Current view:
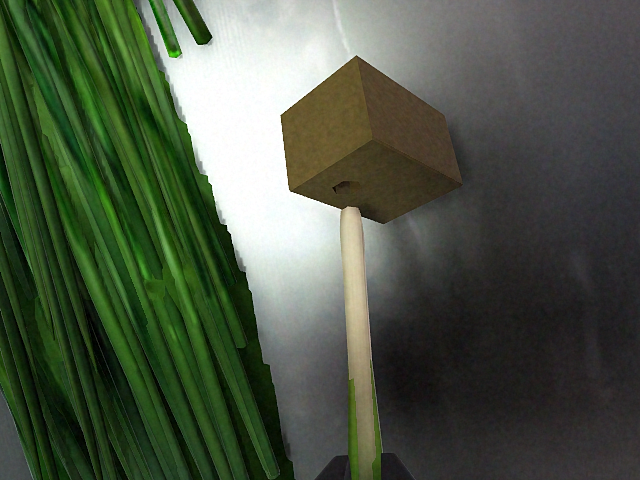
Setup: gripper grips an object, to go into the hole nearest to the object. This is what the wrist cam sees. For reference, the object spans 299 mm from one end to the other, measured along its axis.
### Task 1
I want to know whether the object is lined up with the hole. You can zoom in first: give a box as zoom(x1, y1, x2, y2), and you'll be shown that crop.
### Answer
zoom(260, 150, 430, 320)
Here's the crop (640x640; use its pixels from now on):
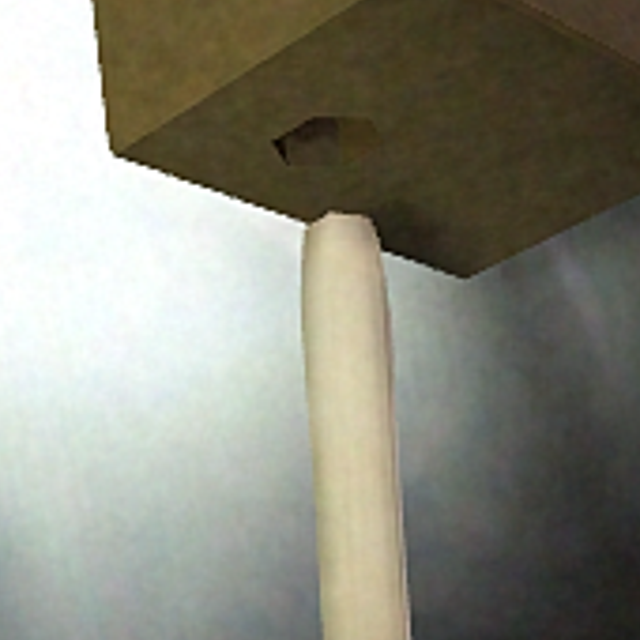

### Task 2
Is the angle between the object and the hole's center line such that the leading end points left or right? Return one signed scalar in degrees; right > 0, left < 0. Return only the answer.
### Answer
5

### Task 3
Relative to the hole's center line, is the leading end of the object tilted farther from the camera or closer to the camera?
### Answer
Farther

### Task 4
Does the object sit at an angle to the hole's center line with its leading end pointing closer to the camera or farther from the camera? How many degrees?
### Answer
11 degrees farther

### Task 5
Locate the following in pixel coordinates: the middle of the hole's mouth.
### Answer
(328, 142)

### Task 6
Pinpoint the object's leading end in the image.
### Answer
(340, 221)

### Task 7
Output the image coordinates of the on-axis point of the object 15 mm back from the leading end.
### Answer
(350, 385)

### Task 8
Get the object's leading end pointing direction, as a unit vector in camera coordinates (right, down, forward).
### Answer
[-0.02, -0.83, 0.55]

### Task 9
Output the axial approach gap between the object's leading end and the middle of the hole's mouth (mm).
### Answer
7.1

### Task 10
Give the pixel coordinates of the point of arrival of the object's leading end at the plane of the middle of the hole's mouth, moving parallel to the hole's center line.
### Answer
(327, 141)

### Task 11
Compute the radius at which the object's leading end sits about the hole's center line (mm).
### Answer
0.2
